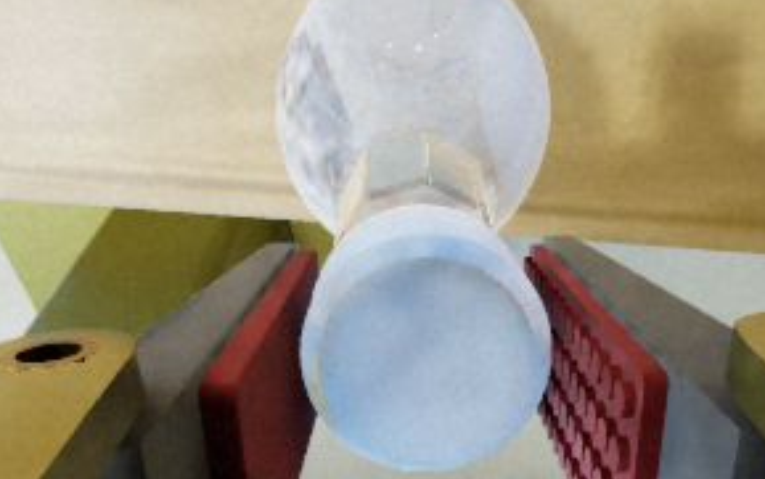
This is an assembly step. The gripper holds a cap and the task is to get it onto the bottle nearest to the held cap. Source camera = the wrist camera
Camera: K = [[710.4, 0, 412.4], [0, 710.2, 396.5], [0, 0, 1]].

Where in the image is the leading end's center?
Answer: (421, 313)

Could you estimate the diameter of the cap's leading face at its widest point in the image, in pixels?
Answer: 213 px

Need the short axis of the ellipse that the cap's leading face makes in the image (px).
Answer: 205 px

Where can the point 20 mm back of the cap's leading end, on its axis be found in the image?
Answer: (426, 358)

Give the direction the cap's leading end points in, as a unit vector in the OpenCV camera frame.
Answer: [-0.02, -0.39, 0.92]

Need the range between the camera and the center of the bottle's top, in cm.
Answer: 11.5 cm

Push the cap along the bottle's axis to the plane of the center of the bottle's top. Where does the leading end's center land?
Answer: (420, 274)

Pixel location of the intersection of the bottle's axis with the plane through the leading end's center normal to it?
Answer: (418, 293)

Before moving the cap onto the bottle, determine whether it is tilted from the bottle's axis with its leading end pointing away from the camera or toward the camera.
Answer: Away

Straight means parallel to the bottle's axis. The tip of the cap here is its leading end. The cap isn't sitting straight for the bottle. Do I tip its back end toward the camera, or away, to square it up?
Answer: Away

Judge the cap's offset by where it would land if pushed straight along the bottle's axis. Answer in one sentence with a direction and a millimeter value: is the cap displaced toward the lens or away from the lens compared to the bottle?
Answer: It is displaced 3.3 mm away from the lens.
